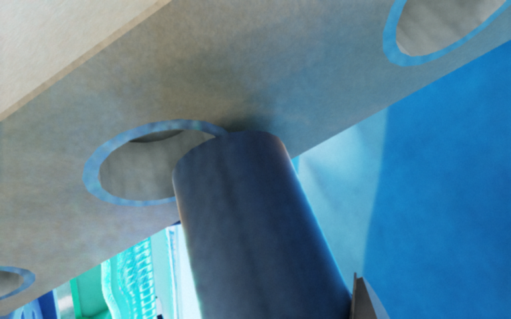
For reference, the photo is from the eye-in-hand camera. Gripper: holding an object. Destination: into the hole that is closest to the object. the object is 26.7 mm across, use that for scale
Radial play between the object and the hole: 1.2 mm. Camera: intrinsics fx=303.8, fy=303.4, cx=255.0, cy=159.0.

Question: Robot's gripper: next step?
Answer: Tilt the object's tail end 3° right, pivoting on its leading end. Shift the object 14.2 mm left and 1.6 mm away from the camera. Then push it straight in.
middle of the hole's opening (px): (166, 169)
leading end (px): (230, 167)
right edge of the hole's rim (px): (226, 151)
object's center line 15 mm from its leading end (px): (249, 226)
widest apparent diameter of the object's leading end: 117 px
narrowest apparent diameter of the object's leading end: 57 px
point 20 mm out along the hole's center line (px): (187, 249)
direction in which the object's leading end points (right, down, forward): [-0.31, -0.82, 0.48]
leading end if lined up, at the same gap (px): (172, 189)
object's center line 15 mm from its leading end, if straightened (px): (252, 225)
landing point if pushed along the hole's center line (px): (223, 148)
